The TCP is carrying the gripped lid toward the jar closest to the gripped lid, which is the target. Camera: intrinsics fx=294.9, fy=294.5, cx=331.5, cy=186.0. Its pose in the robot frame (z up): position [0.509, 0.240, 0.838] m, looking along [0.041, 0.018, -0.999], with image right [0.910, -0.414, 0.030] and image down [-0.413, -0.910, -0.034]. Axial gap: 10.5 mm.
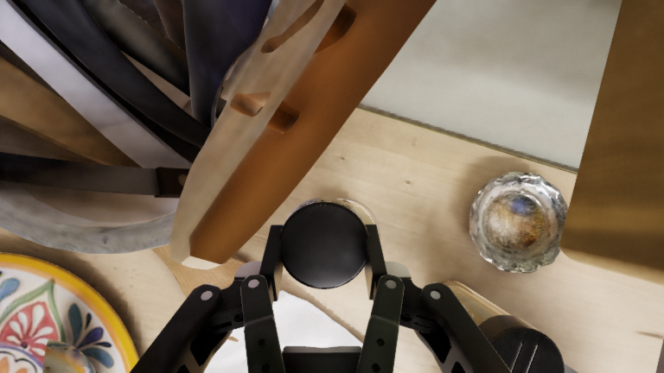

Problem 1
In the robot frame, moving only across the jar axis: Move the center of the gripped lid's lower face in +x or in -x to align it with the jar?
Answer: +x

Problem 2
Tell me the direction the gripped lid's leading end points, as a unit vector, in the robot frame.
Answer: [0.10, 0.16, -0.98]

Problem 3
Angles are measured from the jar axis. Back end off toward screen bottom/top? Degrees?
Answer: Toward screen bottom, 11°

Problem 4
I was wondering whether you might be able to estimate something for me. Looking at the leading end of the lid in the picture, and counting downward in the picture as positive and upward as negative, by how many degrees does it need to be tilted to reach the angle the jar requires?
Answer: +11°

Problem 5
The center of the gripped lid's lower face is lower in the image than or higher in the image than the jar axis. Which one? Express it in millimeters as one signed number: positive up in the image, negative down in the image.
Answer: 0

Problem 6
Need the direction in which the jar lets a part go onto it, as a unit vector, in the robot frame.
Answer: [0.00, 0.00, -1.00]

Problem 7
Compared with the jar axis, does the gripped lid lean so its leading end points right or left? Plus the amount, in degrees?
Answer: right, 1 deg

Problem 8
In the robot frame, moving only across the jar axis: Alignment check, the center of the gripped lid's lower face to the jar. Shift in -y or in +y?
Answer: -y
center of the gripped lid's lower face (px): (324, 239)
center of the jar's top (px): (344, 236)
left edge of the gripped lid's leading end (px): (281, 239)
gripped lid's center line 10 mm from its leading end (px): (324, 245)
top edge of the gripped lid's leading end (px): (324, 196)
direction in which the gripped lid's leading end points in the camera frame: [-0.01, -0.15, 0.99]
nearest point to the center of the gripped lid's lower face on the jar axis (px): (345, 238)
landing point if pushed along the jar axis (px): (324, 236)
